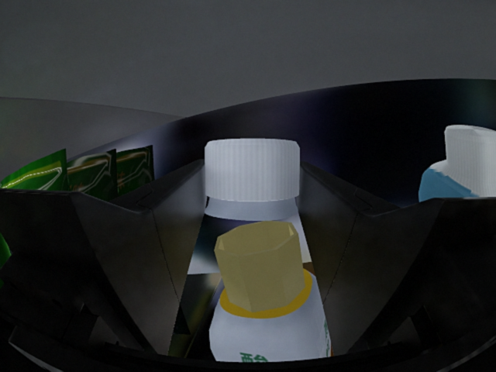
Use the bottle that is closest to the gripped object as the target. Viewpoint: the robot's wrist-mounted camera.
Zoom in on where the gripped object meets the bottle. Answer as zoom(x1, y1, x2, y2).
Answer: zoom(150, 120, 320, 290)
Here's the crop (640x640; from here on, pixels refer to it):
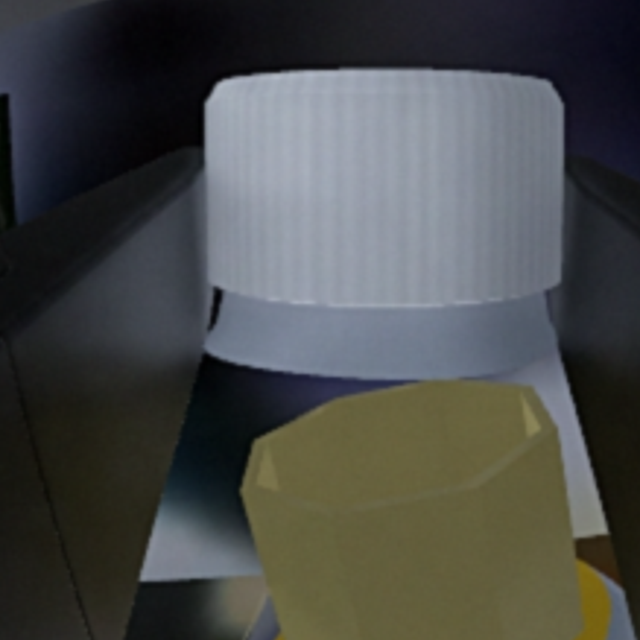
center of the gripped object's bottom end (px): (384, 336)
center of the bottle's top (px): (396, 435)
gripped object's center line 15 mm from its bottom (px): (384, 194)
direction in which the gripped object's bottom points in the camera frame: [0.00, 0.99, 0.11]
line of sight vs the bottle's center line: 68°
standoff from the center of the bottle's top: 7 mm
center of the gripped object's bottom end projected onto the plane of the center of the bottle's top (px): (396, 394)

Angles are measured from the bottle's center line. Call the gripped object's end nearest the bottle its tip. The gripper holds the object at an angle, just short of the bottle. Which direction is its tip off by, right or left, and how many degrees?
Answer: Left, 12 degrees

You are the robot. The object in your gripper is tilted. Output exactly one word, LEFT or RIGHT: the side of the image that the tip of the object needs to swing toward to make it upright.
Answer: RIGHT

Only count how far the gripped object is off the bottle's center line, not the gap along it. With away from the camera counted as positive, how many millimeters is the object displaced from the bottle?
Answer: 12 mm

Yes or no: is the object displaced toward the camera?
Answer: No

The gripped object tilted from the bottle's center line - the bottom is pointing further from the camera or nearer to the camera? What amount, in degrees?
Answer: nearer, 4°

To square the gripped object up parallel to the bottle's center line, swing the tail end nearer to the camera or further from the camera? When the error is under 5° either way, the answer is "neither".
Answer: neither
